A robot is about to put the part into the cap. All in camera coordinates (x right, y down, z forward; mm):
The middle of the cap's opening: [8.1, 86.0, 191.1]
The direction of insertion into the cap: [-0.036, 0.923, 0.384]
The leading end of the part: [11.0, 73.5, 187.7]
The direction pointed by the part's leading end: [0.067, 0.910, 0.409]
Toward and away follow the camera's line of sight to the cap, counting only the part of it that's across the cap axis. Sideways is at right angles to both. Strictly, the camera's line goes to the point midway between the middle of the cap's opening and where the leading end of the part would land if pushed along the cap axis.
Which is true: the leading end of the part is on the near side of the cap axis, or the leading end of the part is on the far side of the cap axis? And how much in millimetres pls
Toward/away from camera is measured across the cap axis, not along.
Far side, 1.9 mm

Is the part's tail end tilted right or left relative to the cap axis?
Left

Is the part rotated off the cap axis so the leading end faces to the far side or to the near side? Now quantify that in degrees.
Far side, 2 degrees
